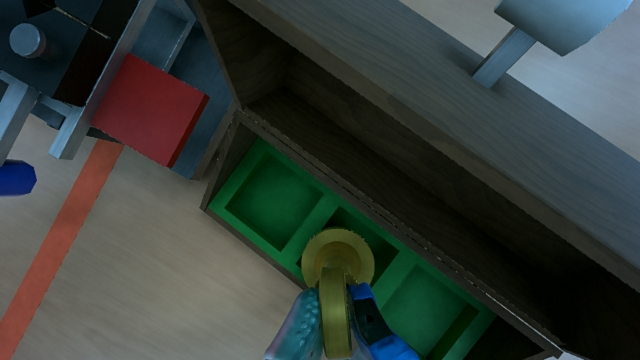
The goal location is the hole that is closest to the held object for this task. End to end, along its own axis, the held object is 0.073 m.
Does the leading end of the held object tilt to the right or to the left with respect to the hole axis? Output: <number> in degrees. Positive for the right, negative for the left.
0

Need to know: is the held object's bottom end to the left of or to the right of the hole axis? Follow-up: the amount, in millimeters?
5.4 mm left

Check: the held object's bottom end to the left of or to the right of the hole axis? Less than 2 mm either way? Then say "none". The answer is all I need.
left

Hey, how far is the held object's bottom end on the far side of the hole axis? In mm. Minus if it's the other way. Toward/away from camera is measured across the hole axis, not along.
1.4

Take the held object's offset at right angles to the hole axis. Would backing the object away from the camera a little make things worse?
Yes

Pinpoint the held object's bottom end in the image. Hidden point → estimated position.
(337, 262)

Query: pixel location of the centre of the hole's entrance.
(346, 257)

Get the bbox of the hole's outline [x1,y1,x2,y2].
[294, 204, 400, 311]

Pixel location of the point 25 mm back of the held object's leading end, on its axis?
(337, 276)

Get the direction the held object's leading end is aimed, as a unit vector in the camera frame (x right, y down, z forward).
[0.08, 0.04, 1.00]

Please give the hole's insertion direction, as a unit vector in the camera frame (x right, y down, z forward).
[0.07, 0.02, 1.00]

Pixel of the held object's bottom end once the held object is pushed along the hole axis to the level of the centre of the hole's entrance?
(337, 260)

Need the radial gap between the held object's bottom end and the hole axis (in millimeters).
5.5
